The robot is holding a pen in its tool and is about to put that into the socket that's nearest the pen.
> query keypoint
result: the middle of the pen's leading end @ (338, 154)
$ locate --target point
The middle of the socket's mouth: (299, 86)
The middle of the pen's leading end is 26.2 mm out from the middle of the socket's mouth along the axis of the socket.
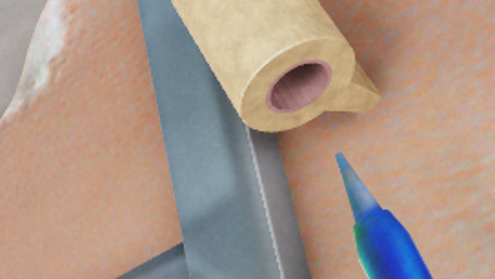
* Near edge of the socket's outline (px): (288, 71)
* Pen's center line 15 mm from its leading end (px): (365, 209)
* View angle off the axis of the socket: 55.8 degrees
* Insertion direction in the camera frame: [-0.48, -0.69, 0.55]
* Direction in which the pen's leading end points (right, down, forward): [-0.37, -0.71, 0.60]
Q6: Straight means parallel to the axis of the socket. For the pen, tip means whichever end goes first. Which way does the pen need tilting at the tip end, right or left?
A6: Left
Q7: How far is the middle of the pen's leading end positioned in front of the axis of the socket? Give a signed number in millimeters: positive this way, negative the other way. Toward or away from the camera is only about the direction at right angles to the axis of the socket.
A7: +9
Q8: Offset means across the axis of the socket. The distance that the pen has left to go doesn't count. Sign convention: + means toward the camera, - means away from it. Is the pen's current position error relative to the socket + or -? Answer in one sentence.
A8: The error is +.
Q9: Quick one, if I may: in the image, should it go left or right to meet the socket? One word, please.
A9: right
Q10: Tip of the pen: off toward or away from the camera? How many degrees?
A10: Away, 3.3°
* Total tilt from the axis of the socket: 6.6 degrees
